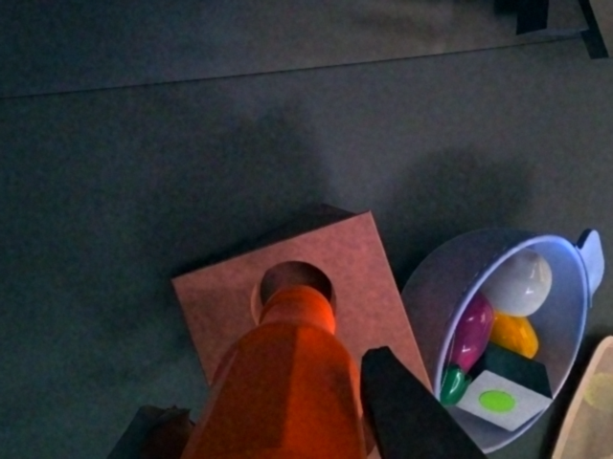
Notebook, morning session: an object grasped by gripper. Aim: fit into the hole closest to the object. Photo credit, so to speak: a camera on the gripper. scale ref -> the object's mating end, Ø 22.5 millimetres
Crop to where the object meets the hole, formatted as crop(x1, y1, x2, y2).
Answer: crop(190, 199, 450, 459)
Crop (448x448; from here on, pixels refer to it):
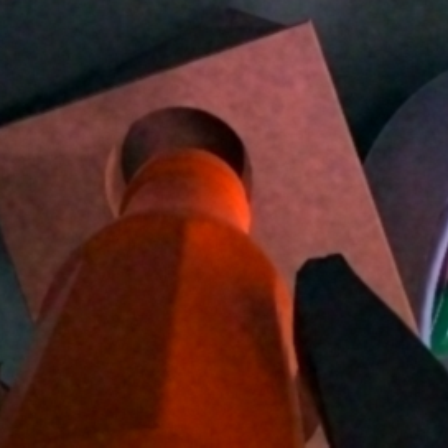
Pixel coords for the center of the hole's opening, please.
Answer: (178, 180)
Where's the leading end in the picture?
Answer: (186, 203)
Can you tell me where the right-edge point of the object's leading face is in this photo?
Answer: (246, 204)
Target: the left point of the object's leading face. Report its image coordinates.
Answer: (126, 202)
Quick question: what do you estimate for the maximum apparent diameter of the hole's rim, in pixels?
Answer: 148
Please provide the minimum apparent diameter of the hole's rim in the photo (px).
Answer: 146
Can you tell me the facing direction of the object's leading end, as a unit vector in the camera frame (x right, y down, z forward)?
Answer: [0.04, -0.18, 0.98]
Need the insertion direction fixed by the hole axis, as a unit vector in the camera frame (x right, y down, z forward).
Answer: [0.00, 0.00, 1.00]
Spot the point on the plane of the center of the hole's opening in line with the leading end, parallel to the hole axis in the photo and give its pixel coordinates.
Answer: (188, 183)
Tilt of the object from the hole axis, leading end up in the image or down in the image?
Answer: up
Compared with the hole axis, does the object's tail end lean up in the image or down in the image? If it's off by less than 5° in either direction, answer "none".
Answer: down
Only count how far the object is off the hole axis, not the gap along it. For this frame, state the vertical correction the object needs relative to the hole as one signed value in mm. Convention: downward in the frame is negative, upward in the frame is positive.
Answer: +1 mm
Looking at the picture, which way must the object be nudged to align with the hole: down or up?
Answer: Up
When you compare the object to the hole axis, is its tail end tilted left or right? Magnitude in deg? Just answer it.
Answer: 2° left
